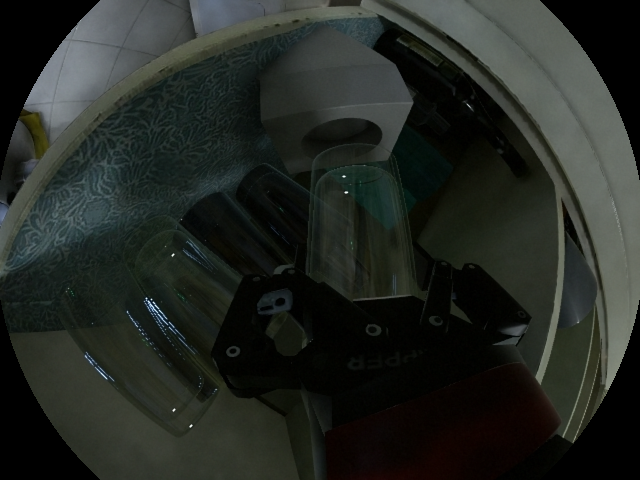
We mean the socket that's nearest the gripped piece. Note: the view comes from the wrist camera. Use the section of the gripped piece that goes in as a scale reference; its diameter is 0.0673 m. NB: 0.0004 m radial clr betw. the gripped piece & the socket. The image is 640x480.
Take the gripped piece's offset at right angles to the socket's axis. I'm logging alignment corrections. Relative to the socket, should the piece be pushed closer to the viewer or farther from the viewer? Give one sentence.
It should be pushed farther from the viewer.

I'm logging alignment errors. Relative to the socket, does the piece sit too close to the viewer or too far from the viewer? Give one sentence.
It sits too close to the viewer.

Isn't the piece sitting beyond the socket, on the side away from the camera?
No

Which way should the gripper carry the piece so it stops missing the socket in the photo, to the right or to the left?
It should carry it to the left.

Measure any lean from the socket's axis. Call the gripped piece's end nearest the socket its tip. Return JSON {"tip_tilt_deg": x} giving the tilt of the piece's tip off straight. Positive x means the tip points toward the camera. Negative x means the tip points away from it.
{"tip_tilt_deg": 2}

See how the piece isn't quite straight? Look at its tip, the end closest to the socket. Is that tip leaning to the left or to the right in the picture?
Right

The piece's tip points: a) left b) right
b

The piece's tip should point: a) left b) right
a
